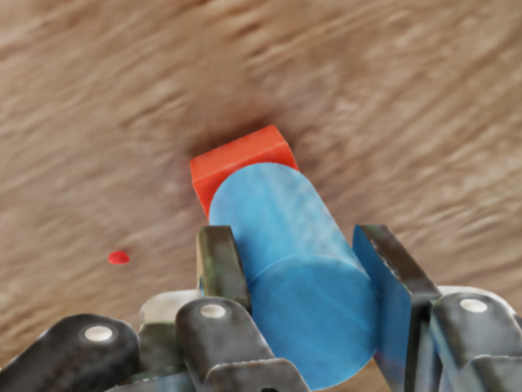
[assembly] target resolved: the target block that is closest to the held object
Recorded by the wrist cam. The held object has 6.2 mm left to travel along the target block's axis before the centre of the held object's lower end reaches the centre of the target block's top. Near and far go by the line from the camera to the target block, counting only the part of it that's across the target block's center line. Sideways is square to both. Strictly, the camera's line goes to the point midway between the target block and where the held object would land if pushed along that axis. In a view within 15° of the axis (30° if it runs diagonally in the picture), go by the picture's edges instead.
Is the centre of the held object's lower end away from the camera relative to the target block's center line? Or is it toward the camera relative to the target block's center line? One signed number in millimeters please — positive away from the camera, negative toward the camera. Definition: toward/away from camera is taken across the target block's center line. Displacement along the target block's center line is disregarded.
-15.0
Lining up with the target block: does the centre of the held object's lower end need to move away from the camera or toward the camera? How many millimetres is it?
Away, 15.0 mm
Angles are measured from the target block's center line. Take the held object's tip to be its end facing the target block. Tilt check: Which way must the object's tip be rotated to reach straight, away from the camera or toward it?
The tip must be rotated 4° away from the camera.
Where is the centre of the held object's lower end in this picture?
(264, 214)
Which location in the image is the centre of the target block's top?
(279, 256)
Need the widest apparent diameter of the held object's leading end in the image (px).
112 px
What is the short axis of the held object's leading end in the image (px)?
102 px
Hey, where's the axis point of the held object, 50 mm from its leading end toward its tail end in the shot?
(299, 304)
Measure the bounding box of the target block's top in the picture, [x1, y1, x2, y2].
[191, 143, 363, 362]
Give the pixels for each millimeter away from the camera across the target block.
3.4
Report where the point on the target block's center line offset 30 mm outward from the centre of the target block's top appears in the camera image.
(296, 300)
